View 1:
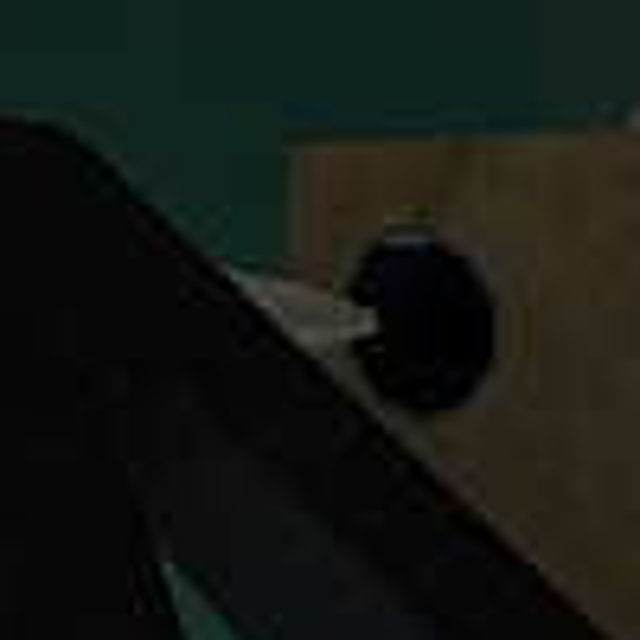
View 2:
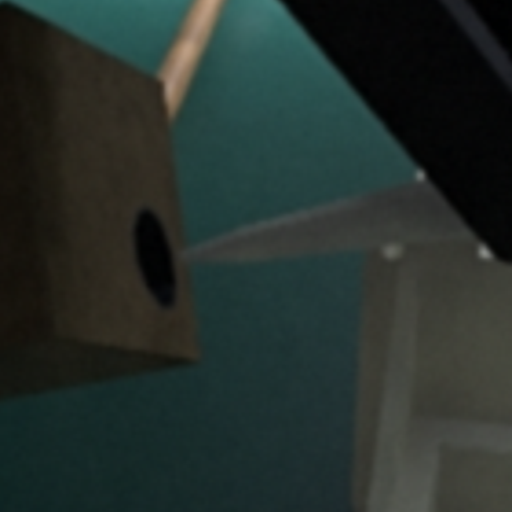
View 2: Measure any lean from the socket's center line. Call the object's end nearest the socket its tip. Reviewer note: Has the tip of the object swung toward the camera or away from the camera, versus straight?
The tip has swung 2° toward the camera.
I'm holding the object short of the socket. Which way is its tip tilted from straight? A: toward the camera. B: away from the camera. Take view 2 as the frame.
A
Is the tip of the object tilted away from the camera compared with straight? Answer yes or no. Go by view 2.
no
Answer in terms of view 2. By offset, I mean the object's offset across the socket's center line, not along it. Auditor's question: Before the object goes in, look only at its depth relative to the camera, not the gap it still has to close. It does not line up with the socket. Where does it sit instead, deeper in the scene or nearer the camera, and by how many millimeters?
Deeper in the scene, 1.6 mm
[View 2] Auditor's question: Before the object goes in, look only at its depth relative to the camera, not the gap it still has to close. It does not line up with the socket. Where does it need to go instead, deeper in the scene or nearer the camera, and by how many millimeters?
Nearer the camera, 1.6 mm
